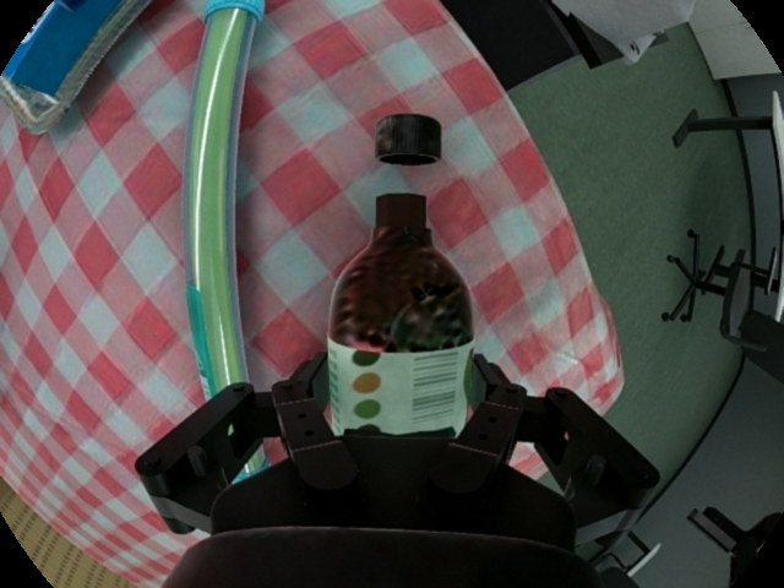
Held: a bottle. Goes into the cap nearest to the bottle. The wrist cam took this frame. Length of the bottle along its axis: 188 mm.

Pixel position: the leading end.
(402, 198)
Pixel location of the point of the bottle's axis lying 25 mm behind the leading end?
(401, 254)
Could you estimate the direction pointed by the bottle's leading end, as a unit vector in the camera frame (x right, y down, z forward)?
[0.01, -0.99, -0.10]
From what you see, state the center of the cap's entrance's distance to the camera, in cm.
13.6 cm
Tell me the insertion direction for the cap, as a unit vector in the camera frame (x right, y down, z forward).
[0.02, -0.97, -0.24]
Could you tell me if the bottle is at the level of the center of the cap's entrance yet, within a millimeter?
No
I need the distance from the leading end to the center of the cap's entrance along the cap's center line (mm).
16.5
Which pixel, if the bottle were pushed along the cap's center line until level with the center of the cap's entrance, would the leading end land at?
(402, 161)
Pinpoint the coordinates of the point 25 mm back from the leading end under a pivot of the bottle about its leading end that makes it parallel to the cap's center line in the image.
(401, 253)
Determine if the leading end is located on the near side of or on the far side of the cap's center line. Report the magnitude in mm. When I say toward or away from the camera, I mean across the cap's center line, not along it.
Hard to tell from this view: probably between 4.0 mm to the near side and 9.0 mm to the far side. I'd look again from closer, or from another side.
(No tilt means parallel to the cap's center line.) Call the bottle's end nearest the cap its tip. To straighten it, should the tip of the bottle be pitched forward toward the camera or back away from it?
The tip should be pitched forward toward the camera.
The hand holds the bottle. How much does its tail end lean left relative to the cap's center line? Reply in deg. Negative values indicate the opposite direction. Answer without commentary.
-0.8
